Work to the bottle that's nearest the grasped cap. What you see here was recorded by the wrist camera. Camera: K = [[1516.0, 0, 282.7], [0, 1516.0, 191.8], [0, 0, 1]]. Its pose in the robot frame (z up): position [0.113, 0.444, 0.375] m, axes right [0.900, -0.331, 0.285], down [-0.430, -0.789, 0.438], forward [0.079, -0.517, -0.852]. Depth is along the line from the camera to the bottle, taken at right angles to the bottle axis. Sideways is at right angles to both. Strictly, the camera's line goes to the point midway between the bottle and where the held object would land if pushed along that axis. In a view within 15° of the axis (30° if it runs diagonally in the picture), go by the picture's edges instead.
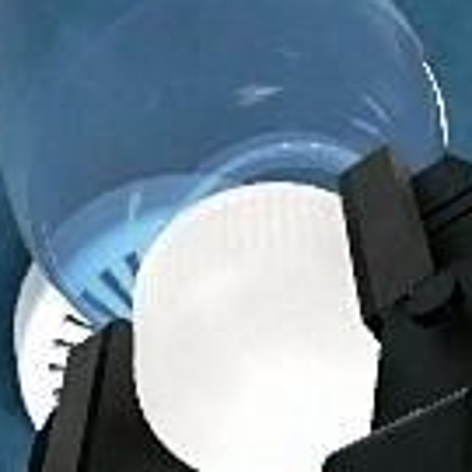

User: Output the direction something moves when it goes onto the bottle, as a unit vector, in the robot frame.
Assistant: [0.00, 0.00, -1.00]
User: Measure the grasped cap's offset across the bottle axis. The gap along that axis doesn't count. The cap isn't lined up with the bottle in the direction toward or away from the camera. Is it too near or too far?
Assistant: Too near
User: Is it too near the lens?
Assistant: Yes
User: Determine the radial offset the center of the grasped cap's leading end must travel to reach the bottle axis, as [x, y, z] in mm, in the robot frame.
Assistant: [4.3, -3.3, 0.0]
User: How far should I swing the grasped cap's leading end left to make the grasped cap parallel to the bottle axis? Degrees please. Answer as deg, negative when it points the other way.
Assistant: 12
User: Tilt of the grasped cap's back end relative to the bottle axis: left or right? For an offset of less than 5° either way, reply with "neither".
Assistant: left
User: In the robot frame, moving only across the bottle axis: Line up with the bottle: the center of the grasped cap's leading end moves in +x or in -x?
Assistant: +x
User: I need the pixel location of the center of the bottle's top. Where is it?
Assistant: [284, 258]
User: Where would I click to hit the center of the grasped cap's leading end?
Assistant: [272, 304]
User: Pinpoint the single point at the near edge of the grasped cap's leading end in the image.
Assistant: [211, 195]
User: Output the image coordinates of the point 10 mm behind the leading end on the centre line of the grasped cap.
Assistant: [277, 353]
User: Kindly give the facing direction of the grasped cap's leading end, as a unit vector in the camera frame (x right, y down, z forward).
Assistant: [-0.06, -0.47, 0.88]
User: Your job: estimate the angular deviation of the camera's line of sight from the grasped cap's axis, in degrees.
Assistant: 32
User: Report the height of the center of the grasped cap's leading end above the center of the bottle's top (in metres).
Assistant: 0.013
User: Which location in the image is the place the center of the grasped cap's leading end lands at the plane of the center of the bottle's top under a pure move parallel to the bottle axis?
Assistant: [243, 253]
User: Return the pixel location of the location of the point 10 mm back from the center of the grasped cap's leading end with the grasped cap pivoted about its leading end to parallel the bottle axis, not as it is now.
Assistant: [298, 350]
